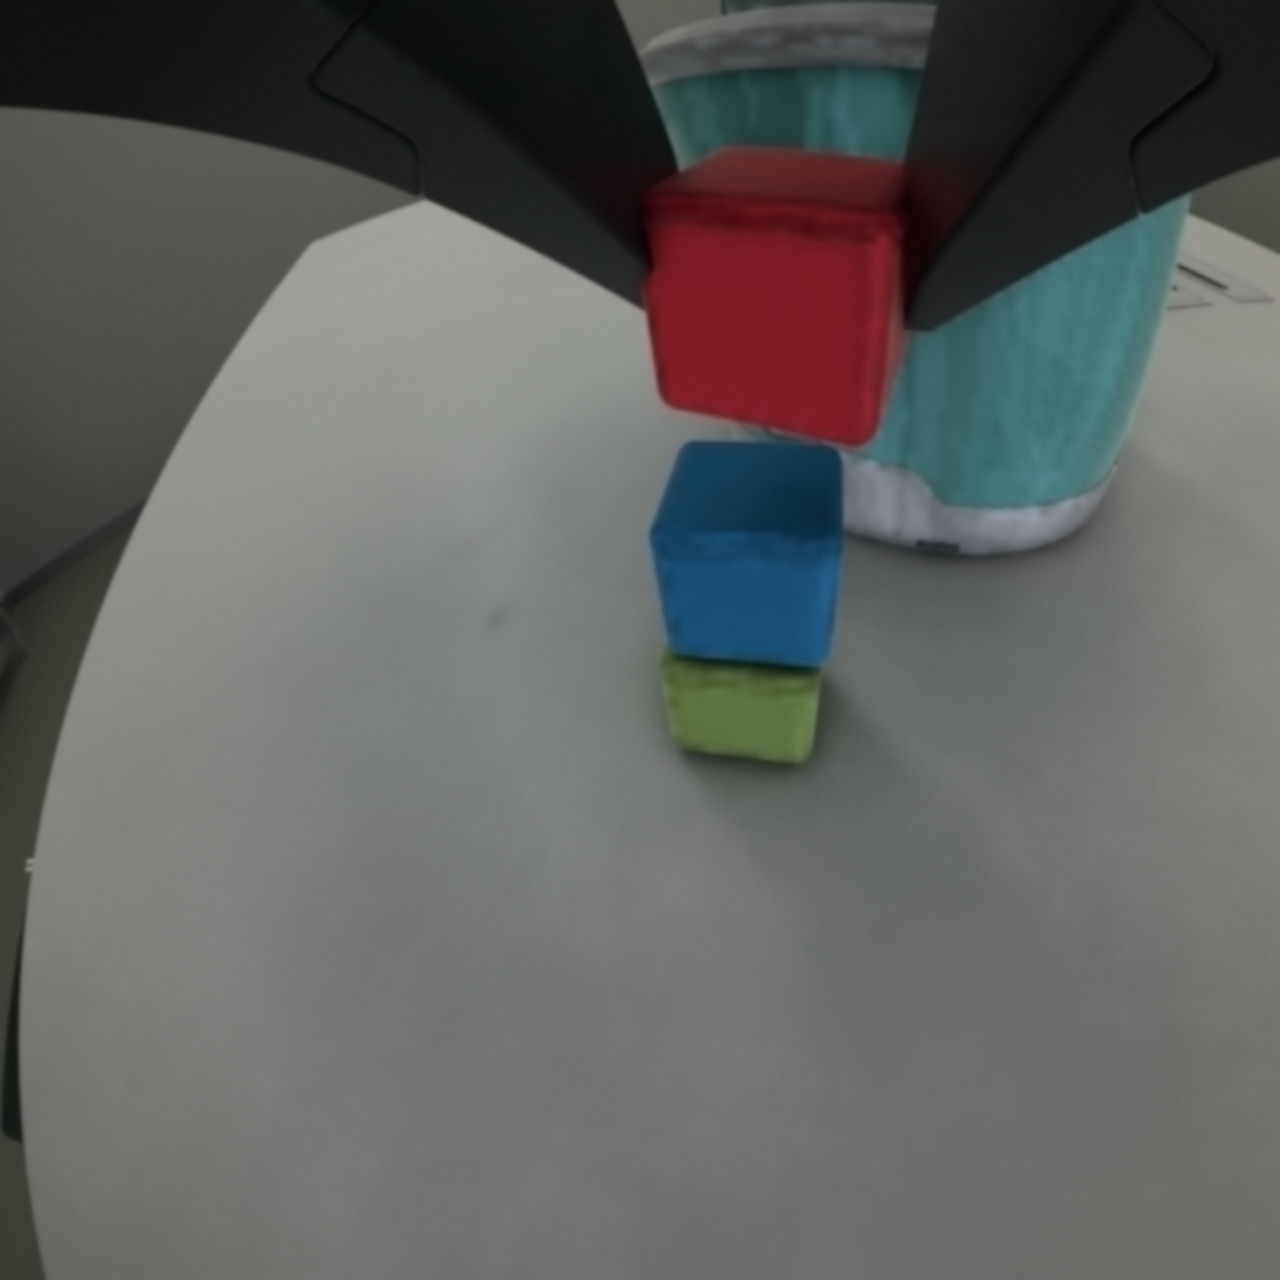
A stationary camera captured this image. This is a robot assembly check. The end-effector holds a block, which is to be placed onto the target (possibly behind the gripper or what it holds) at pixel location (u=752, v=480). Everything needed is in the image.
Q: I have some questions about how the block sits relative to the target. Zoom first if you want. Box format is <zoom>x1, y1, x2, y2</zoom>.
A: <zoom>570, 40, 1260, 730</zoom>
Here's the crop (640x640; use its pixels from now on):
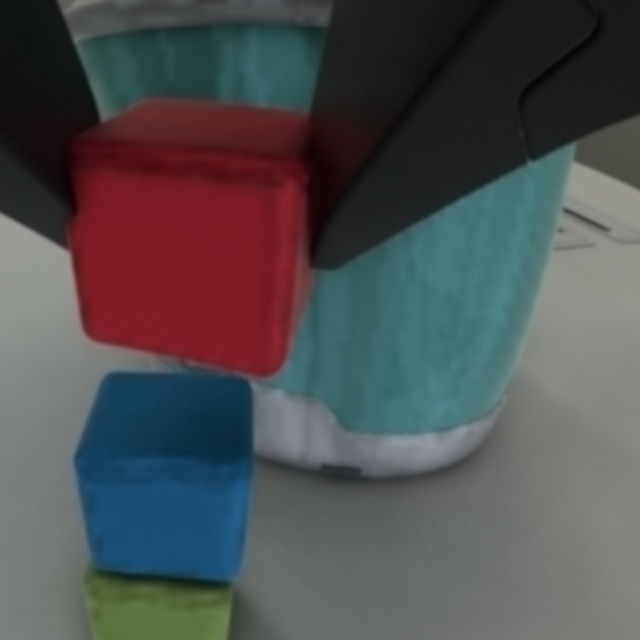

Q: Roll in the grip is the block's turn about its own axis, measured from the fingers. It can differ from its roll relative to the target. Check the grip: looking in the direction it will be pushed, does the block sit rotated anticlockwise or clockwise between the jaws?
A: It sits rotated clockwise between the jaws.

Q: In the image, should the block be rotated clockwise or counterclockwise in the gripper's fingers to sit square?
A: counterclockwise

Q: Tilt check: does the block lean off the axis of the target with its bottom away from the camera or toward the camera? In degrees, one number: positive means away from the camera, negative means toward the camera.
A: 7

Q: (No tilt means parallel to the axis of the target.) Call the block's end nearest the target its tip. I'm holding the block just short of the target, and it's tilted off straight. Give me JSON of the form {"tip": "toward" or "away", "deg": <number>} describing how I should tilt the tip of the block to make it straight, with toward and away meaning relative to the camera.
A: {"tip": "toward", "deg": 7}

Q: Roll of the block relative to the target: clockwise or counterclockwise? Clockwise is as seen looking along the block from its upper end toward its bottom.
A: clockwise

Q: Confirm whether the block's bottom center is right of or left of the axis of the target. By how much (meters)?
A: right, 0.0057 m

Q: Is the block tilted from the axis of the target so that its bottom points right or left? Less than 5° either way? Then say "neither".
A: neither

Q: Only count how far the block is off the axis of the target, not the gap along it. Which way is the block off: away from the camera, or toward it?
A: toward

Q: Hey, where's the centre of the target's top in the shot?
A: [168, 408]

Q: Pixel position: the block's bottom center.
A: [206, 312]

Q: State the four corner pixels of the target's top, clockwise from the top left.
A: [103, 366], [250, 372], [250, 464], [70, 454]

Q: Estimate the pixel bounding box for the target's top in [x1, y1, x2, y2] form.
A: [70, 366, 250, 464]

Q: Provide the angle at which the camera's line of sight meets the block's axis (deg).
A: 58°

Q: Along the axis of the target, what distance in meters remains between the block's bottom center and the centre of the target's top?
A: 0.0180 m

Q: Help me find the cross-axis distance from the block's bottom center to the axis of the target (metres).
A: 0.0068 m
